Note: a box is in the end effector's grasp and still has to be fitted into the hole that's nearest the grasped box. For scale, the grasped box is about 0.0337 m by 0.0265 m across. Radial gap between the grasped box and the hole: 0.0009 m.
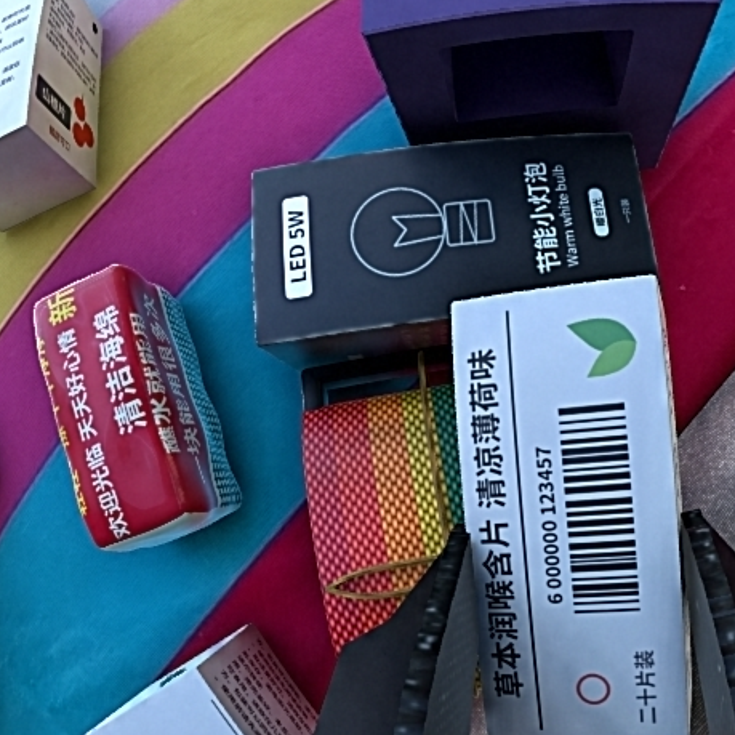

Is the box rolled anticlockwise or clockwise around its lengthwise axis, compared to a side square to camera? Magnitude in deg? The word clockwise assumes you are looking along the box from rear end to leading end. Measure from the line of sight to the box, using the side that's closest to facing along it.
Anticlockwise, 11°
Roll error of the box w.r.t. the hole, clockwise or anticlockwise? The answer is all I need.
Anticlockwise
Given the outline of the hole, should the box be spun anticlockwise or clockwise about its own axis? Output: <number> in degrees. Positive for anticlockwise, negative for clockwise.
-14
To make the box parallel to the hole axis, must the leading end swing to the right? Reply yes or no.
No
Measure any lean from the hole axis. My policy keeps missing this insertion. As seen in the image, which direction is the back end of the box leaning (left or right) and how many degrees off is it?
Left, 3 degrees
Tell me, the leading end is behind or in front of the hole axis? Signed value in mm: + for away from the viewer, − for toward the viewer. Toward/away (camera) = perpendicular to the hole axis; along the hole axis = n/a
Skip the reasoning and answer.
0.5
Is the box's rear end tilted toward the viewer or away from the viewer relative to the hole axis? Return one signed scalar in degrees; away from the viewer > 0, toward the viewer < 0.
-1
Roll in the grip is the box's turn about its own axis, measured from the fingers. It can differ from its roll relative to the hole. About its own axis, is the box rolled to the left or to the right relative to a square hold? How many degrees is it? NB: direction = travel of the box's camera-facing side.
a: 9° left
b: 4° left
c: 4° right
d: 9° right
a
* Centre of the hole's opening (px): [537, 77]
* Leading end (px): [566, 303]
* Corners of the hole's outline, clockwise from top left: [436, 48], [635, 28], [618, 106], [456, 123]
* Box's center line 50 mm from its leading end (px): [588, 591]
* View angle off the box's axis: 76°
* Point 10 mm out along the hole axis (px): [543, 119]
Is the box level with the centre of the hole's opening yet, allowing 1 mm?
No
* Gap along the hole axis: 46.8 mm
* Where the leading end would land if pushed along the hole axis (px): [533, 79]
